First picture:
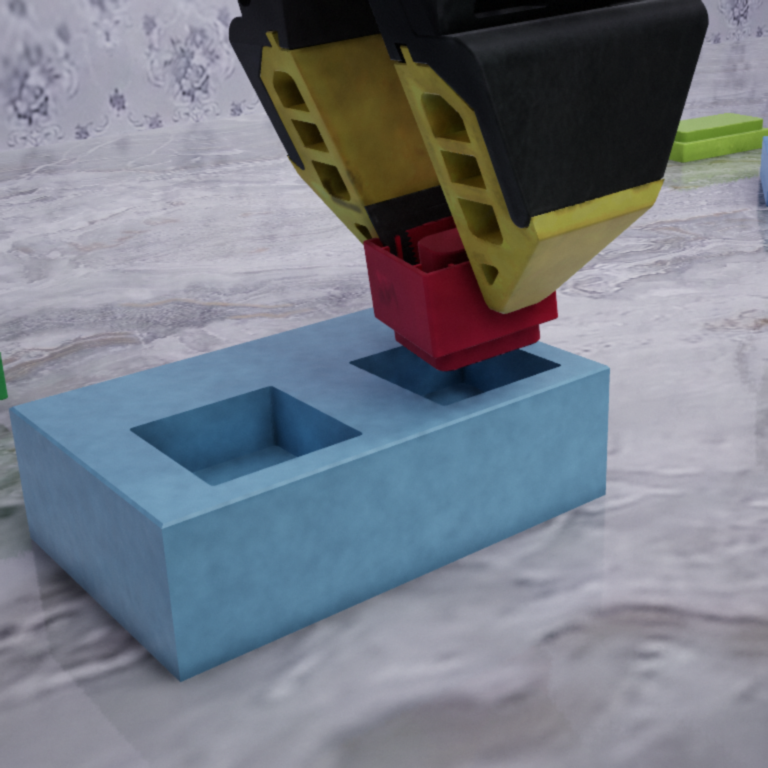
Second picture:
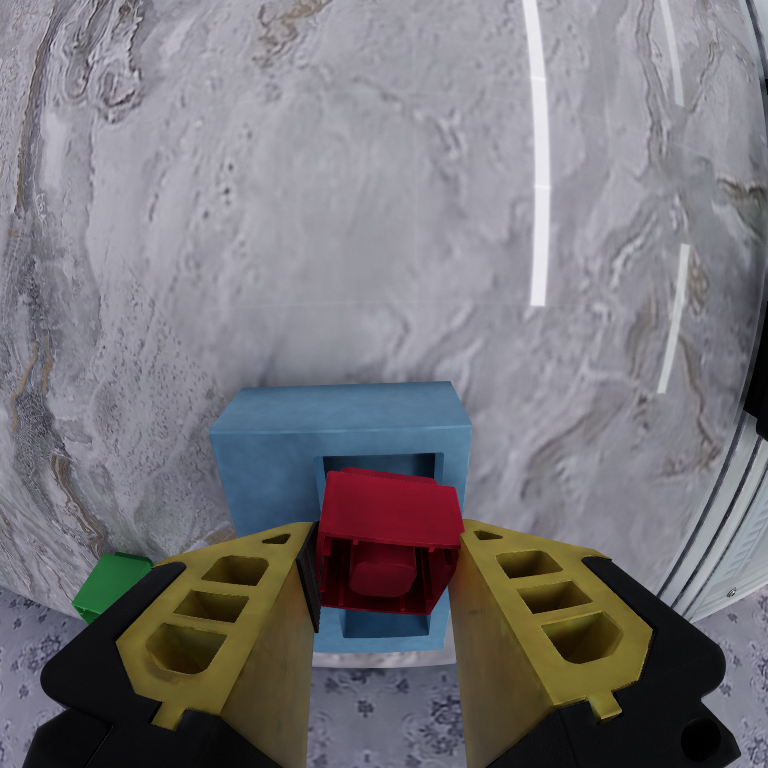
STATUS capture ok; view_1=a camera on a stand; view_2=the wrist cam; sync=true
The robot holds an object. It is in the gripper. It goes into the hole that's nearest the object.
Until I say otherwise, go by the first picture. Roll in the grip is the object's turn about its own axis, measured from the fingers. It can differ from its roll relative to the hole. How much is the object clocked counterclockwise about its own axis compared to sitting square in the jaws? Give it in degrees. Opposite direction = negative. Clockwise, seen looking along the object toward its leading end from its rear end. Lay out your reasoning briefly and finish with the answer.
Across its leading end, its midline runs from (415, 356) to (515, 323)
Square in the fingers, that would run from (421, 359) to (509, 320)
So it's rolled about 11° clockwise
So: -11

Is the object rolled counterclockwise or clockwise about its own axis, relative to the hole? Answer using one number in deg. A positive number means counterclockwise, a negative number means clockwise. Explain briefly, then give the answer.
Across its leading end, its midline runs from (415, 356) to (515, 323)
Matched to the hole, that would run from (422, 359) to (508, 320)
So it's rolled about 12° clockwise
So: -12

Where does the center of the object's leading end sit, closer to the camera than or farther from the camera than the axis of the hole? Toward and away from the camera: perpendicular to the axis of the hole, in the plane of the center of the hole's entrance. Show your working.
The first picture: leading end at (466, 339), hole at (453, 363)
The second picture: leading end at (381, 507), hole at (380, 505)
Let g be the gap along the axis, d the offset away from the first picture's camera, and s the offset to the right in the first picture
s ≈ 3.1 mm
In the first picture it looks 5.6 mm out along the axis: 0.93 g + 0.36 d = 5.6
In the second picture it looks 0.3 mm across the axis (right is positive): -0.77 d + 0.64 s = 0.3
Solving: g = 5.2 mm, d = 2.2 mm
So: Farther

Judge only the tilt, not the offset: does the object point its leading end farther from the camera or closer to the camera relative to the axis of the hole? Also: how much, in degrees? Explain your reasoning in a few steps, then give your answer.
If it were straight, the object would be seen about 70° from end-on
It's seen about 66° from end-on
Its rear end leans 70 - 66 = 4° closer to the camera, so its leading end points farther from the camera
So: Farther, 4°

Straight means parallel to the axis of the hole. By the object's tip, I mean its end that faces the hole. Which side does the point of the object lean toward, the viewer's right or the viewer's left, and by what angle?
The viewer's right, 6°

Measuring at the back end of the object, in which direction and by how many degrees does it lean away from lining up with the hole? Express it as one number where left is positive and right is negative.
+6°
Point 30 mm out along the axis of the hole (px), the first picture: (451, 238)
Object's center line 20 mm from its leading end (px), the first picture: (456, 258)
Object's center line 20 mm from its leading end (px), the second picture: (381, 566)
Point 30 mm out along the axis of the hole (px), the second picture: (382, 585)
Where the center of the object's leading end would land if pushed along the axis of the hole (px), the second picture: (381, 495)
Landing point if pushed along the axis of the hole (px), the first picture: (466, 360)

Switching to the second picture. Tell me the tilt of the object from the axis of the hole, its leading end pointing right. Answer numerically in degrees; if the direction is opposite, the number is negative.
1
